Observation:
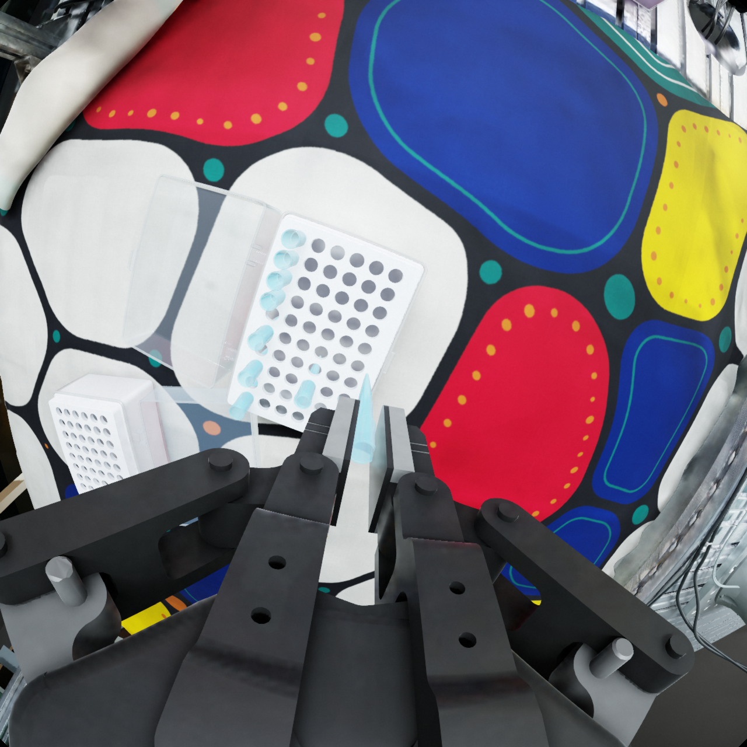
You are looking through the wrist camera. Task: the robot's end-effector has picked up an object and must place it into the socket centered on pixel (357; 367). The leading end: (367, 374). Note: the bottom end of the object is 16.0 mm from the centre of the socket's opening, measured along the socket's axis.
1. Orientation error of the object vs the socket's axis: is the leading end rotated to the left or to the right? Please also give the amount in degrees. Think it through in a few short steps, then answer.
Leading end at (367, 374)
50 mm back along its center line: (363, 421)
If it were straight, that would be at (365, 422)
The difference has a component of 1.2 px to the left
At about 2.71 px/mm, that's 1.2 / 2.71 = 0.4 mm
Its tail end leans asin(0.4 / 50) = 0° that way
Final answer: 0°
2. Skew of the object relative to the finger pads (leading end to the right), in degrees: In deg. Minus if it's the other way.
-1
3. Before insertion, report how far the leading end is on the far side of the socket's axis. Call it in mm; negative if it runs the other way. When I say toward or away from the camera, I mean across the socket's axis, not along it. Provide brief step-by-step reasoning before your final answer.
Leading end at (367, 374), socket at (357, 367)
Gap along the axis ≈ 16.0 mm
Pushed straight in, it lands at (367, 364)
Its miss has a component of 3.8 px nearer to the camera
Scale that way ≈ 1.75 px/mm
Offset = 3.8 / 1.75 = 2.2 mm
Final answer: -2.2
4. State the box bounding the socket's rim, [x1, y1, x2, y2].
[350, 360, 364, 373]
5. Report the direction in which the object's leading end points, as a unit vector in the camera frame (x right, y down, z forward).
[0.01, -0.35, 0.94]
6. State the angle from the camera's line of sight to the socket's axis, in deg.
20°
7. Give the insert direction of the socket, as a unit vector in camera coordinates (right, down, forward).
[0.00, -0.35, 0.94]
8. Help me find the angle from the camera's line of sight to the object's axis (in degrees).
21°
